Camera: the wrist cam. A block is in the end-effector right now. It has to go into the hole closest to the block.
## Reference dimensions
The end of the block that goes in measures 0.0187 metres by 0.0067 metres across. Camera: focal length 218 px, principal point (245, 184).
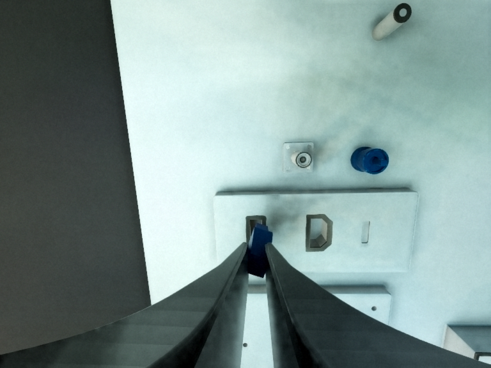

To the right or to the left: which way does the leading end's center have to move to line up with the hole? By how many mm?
0 mm
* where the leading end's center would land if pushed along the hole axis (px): (256, 231)
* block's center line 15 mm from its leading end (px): (256, 253)
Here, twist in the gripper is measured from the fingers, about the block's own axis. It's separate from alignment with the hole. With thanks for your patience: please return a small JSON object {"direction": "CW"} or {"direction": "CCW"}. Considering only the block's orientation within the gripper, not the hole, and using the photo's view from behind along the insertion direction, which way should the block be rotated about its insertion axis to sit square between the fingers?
{"direction": "CCW"}
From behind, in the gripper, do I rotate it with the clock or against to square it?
against
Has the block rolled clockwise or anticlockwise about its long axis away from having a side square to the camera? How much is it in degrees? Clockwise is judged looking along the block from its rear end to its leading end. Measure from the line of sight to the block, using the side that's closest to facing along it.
17.1° clockwise
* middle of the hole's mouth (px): (256, 234)
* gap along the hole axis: 9 mm
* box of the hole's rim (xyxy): [249, 219, 262, 249]
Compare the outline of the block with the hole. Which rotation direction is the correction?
Counterclockwise
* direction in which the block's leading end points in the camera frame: [0.06, -0.22, 0.97]
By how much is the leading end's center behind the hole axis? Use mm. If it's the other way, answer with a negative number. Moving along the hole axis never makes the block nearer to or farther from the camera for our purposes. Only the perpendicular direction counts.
-2
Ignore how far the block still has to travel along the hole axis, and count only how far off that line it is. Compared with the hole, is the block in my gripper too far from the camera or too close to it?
It's too close to the camera.
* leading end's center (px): (257, 239)
